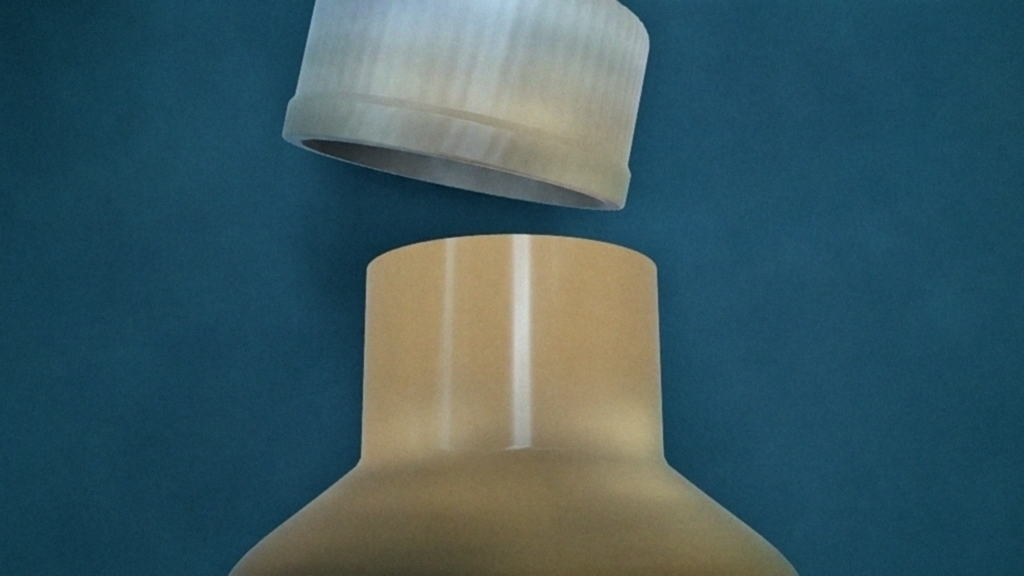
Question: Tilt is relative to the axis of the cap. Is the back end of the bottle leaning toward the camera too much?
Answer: Yes
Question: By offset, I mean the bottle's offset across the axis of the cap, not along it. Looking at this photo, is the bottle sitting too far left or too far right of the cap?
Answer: It's sitting too far right.
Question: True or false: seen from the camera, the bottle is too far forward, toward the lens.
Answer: True
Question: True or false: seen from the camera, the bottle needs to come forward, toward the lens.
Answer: False
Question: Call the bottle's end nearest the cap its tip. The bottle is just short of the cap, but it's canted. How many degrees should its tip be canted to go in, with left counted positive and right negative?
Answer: -11°
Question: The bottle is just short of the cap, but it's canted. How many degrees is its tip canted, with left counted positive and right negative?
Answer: +11°
